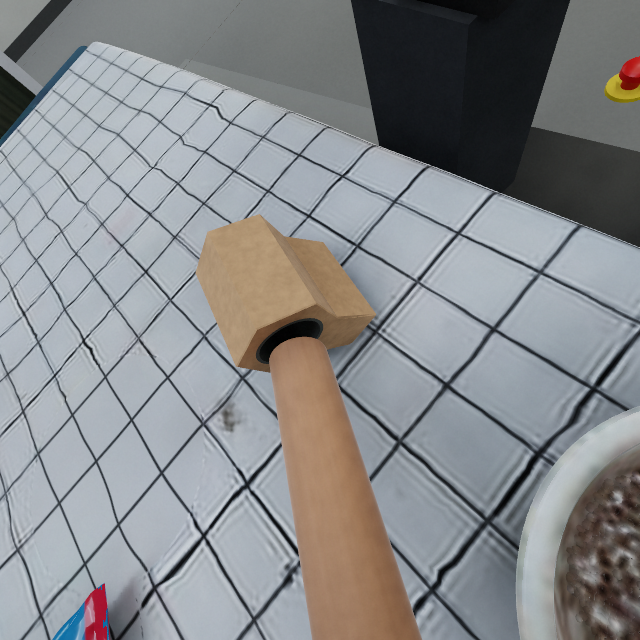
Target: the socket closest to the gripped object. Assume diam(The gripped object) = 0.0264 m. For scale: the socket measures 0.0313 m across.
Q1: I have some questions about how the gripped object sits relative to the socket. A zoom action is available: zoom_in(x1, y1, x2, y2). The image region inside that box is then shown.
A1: zoom_in(140, 270, 490, 620)
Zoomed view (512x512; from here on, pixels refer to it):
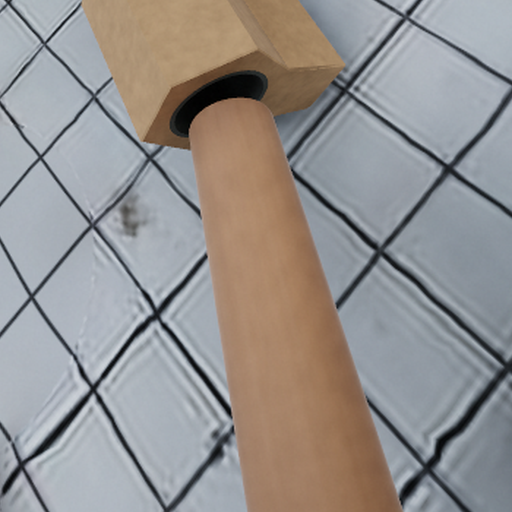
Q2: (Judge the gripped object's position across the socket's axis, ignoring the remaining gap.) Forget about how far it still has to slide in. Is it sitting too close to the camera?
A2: Yes
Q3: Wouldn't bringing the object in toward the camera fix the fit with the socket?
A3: No
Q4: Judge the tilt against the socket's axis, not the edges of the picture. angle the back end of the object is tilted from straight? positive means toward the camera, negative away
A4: +16.9°
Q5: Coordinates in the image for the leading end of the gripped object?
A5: (231, 126)
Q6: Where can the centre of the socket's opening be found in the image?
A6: (220, 105)
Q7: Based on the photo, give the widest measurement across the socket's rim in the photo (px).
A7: 99
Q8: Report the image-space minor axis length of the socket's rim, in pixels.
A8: 42
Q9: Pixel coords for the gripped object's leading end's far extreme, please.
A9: (241, 149)
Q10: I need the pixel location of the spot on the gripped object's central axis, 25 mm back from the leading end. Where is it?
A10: (248, 196)
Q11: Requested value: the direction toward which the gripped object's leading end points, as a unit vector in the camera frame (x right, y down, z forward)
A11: [-0.23, -0.68, 0.69]
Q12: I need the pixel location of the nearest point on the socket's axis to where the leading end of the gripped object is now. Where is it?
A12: (232, 128)
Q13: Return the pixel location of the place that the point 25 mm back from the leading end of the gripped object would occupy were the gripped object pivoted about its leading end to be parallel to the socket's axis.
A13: (270, 197)
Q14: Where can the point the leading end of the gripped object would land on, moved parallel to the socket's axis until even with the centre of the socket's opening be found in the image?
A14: (218, 103)
